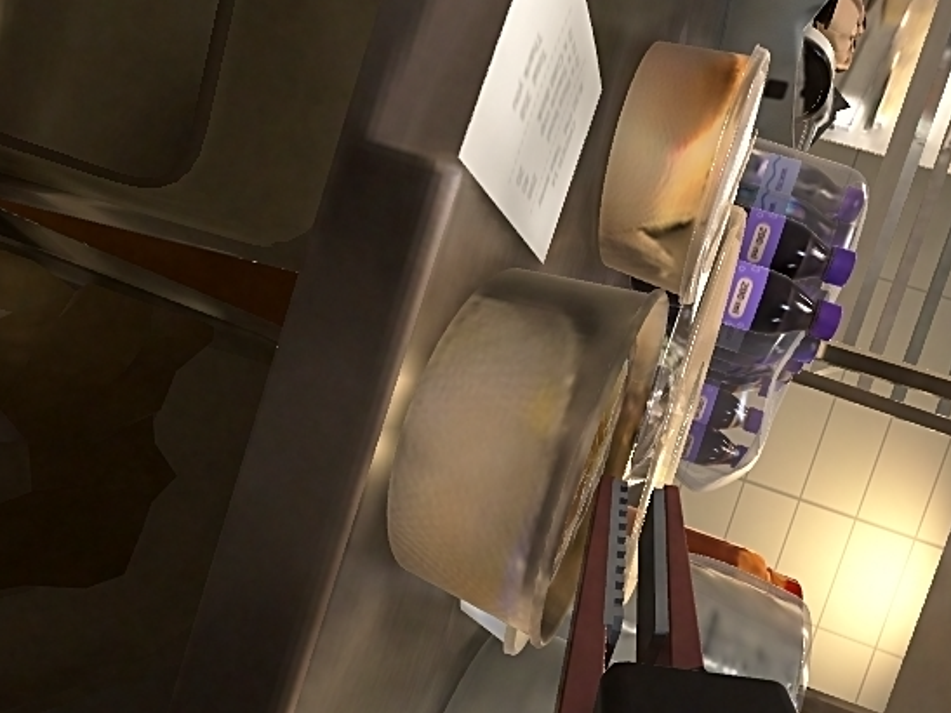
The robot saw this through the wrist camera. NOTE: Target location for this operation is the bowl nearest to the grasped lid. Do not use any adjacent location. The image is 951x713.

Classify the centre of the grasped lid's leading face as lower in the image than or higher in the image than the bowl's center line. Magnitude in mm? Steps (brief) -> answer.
Leading end at (671, 406), bowl at (611, 466)
Gap along the axis ≈ 15.5 mm
Pushed straight on, it lands at (632, 393)
Its miss has a component of 75.7 px toward the top of the picture
Scale that way ≈ 2.56 px/mm
Offset = 75.7 / 2.56 = 29.6 mm
=> 29.6 mm higher

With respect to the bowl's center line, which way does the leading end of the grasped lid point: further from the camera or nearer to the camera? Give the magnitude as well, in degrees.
2 degrees further

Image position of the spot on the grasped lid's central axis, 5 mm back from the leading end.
(684, 410)

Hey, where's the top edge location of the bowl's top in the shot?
(669, 297)
